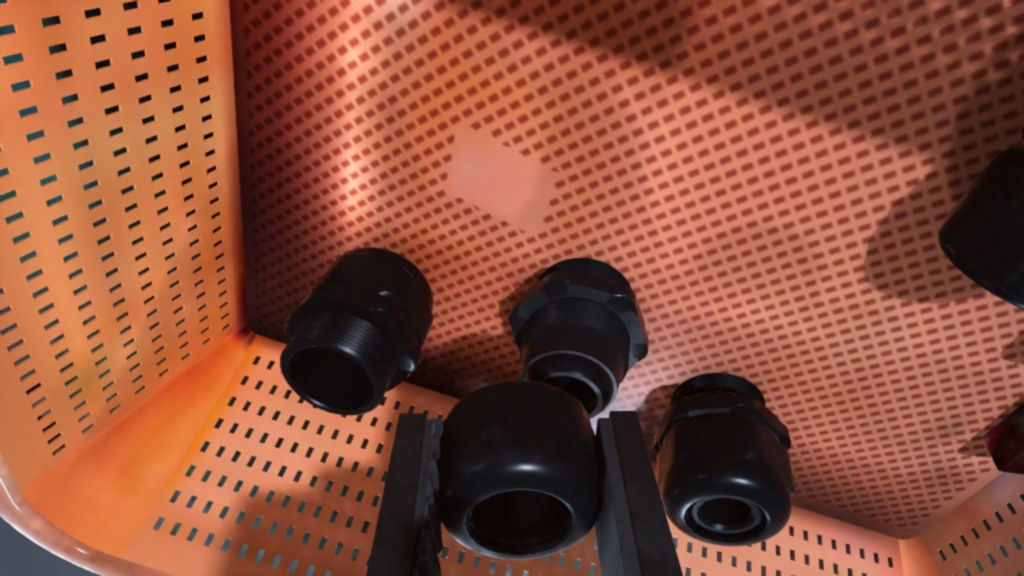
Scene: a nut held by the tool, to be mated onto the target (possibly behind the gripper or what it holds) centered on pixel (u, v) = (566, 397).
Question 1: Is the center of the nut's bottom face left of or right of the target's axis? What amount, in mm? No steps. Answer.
Left, 11.1 mm
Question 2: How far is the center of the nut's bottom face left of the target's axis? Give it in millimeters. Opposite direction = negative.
11.1
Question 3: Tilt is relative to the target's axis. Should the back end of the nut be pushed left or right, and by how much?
Left, 12.0°
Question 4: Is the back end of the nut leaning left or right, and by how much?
Right, 12.0°
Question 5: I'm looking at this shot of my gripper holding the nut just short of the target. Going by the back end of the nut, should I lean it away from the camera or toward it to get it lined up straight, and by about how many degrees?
Away from the camera, 4.0°
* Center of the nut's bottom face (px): (517, 432)
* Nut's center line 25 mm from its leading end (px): (520, 517)
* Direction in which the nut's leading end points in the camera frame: [-0.02, -0.58, 0.81]
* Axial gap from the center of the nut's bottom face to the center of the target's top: 15.8 mm
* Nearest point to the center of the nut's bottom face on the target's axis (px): (559, 443)
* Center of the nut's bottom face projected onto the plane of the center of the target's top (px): (528, 387)
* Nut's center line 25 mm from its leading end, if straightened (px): (496, 518)
